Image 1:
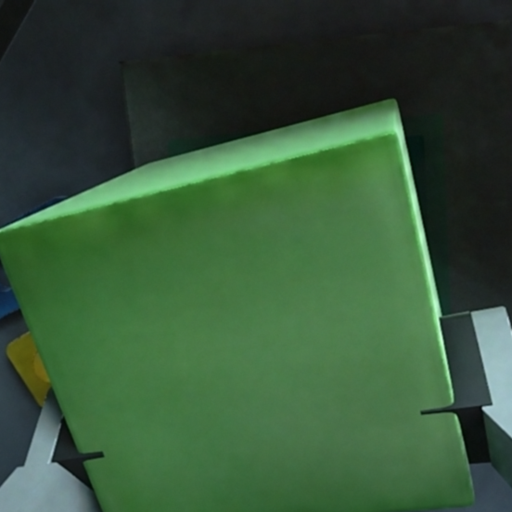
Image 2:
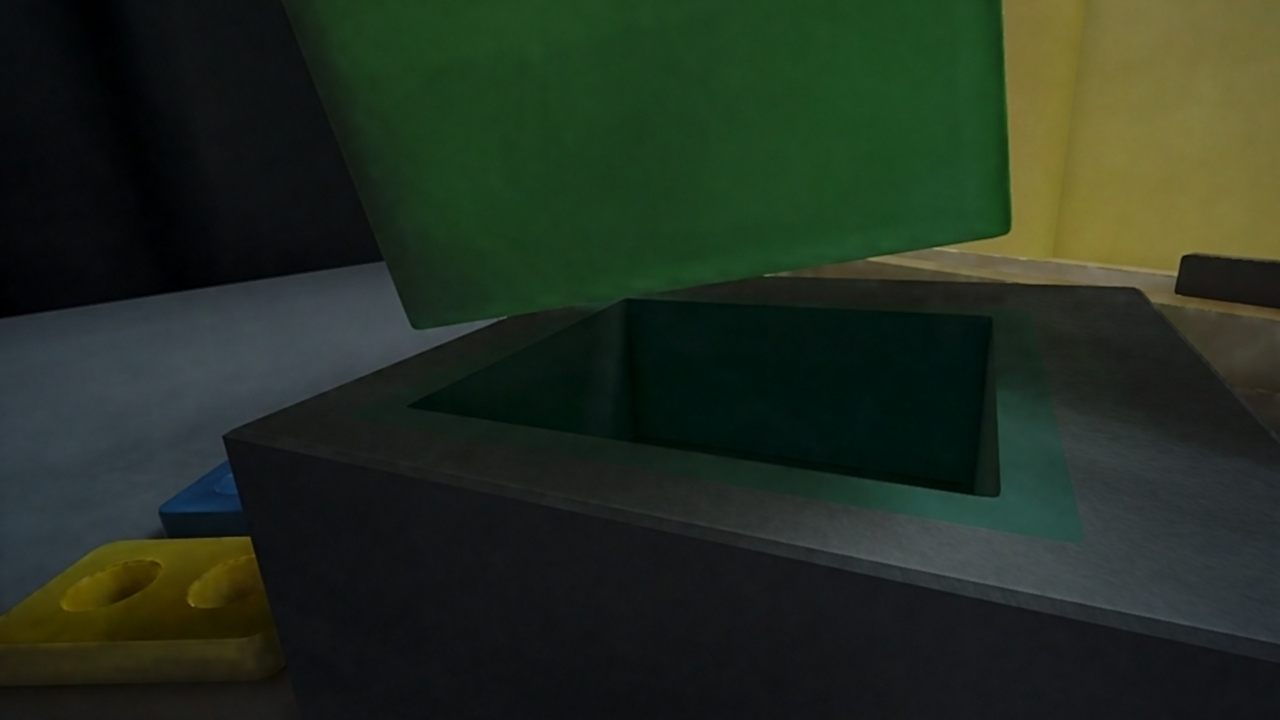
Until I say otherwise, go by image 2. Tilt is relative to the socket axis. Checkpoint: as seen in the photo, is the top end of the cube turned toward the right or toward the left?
left
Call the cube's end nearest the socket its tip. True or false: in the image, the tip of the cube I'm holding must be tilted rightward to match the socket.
False
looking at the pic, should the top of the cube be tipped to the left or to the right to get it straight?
right
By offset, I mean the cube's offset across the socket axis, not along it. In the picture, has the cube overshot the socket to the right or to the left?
It has overshot to the left.
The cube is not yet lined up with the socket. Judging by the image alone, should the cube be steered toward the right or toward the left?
Toward the right
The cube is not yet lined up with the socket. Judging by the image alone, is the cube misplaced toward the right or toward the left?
Toward the left
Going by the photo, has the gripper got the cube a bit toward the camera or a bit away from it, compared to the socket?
A bit away from the camera, 5 mm.
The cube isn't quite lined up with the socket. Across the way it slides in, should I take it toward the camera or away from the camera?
toward
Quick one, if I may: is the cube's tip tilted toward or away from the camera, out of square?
Away
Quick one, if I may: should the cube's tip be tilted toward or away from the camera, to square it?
Toward
